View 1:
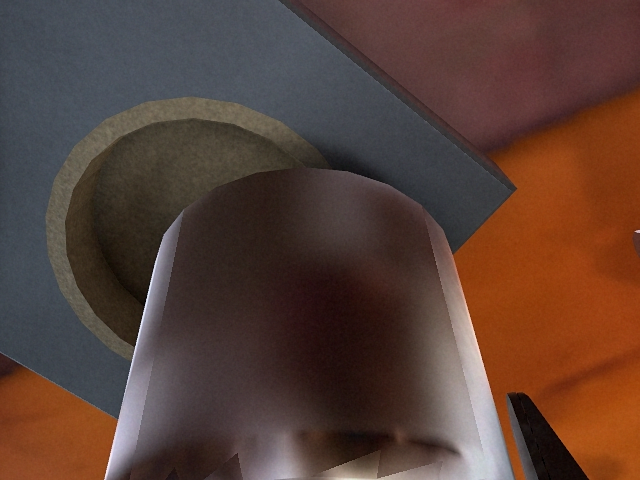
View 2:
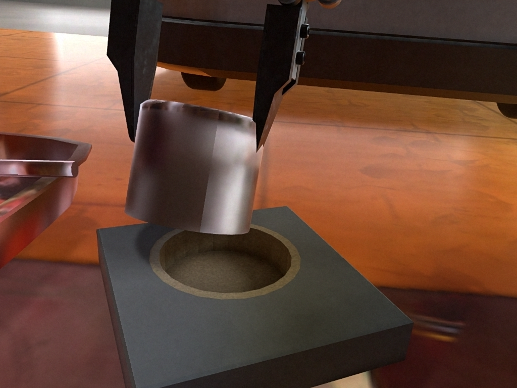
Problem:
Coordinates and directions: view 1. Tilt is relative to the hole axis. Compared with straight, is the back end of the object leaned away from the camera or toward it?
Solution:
Away from the camera
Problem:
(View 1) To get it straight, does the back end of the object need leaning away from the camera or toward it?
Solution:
Toward the camera
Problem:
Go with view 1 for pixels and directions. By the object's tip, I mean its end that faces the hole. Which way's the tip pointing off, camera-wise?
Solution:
Toward the camera.
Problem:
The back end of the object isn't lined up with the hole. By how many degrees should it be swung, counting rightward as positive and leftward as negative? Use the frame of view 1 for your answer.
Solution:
-9.1°
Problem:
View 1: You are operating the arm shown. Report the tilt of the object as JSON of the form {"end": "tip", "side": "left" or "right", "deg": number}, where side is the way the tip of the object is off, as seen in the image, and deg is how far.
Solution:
{"end": "tip", "side": "left", "deg": 9.1}
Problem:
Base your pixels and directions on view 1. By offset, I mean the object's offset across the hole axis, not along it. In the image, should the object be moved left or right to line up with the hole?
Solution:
Left
